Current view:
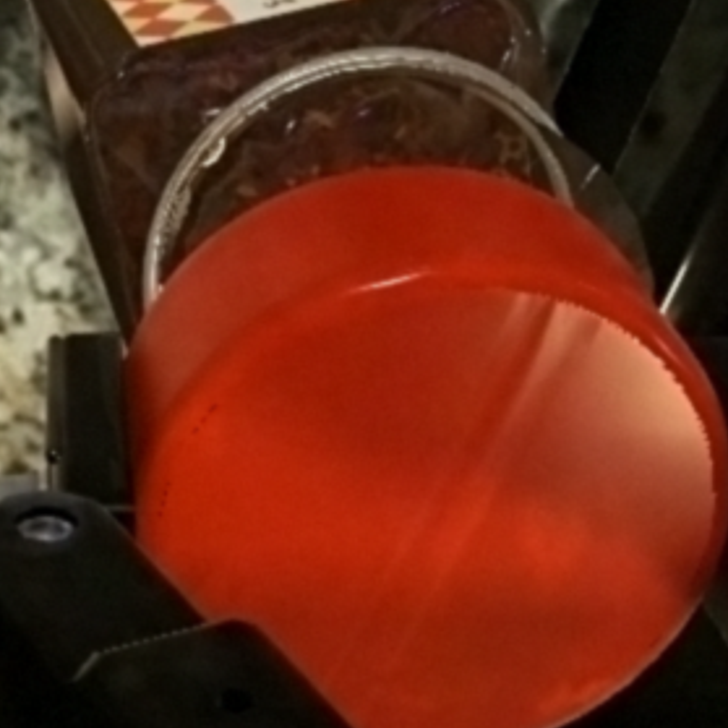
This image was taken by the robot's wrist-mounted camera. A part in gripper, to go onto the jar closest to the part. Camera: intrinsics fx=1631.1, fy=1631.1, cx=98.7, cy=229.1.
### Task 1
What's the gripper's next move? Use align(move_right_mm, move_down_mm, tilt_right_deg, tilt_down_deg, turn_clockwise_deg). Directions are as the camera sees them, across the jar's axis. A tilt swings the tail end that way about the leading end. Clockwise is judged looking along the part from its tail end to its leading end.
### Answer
align(5.9, -5.3, 5, -6, 0)
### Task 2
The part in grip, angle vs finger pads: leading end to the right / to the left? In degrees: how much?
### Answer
1.4° left
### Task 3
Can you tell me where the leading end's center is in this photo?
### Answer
[387, 413]
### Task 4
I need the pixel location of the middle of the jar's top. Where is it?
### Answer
[426, 340]
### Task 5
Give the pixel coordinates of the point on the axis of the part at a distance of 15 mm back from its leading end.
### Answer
[418, 496]
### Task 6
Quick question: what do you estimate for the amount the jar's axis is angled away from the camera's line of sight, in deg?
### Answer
28.8
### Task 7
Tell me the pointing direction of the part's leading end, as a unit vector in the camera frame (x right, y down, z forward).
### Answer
[-0.03, -0.41, 0.91]
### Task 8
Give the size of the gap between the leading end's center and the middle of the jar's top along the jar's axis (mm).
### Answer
6
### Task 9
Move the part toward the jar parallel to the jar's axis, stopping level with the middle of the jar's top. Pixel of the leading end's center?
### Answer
[370, 388]
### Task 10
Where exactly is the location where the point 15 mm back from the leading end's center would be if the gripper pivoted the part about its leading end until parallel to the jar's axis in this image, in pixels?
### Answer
[432, 481]
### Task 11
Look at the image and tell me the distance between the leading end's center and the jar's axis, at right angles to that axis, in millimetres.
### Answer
8
